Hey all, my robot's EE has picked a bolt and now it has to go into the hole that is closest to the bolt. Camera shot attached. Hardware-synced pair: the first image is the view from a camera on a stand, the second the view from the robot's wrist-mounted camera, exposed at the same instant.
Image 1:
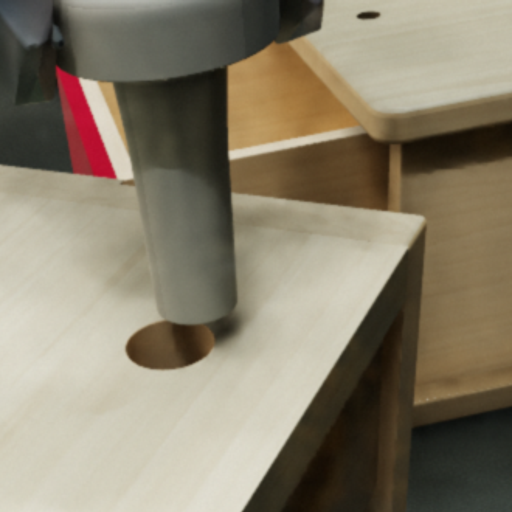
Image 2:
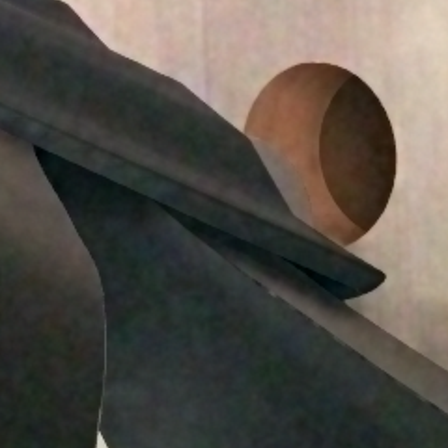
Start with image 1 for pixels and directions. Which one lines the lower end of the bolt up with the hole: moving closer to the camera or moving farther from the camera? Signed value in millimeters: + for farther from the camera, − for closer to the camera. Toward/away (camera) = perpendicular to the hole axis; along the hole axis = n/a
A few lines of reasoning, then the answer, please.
Image 1: leading end at (197, 304), hole at (169, 343)
Image 2: leading end at (243, 220), hole at (315, 156)
Let g be the gap along the axis, d the offset away from image 1's camera, and s the offset to the right in image 1
s ≈ 5.6 mm
In image 1 it looks 6.2 mm out along the axis: 0.84 g + 0.55 d - 0.01 s = 6.2
In image 2 it looks 4.8 mm across the axis (down is positive): 0.9 d + 0.44 s = 4.8
Solving: g = 5.7 mm, d = 2.6 mm
So: -2.6
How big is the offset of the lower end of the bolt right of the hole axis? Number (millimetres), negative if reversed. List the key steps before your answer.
Leading end at (197, 304), hole at (169, 343)
Gap along the axis ≈ 5.8 mm
Pushed straight in, it lands at (199, 332)
Its miss has a component of 31.1 px right
Scale that way ≈ 5.58 px/mm
Offset = 31.1 / 5.58 = 5.6 mm
So: 5.6
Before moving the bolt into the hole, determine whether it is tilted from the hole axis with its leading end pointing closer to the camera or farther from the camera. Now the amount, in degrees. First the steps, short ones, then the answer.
If it were straight, the bolt would be seen about 59° from end-on
It's seen about 60° from end-on
Its rear end leans 60 - 59 = 1° farther from the camera, so its leading end points closer to the camera
So: 1 degree closer
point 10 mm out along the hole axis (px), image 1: (163, 295)
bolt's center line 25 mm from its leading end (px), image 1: (181, 169)
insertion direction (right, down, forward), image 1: [0.11, 0.74, 0.66]
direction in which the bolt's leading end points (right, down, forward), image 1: [0.13, 0.75, 0.64]
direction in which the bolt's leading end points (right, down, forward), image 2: [0.61, -0.03, 0.79]
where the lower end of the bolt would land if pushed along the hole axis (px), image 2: (283, 215)
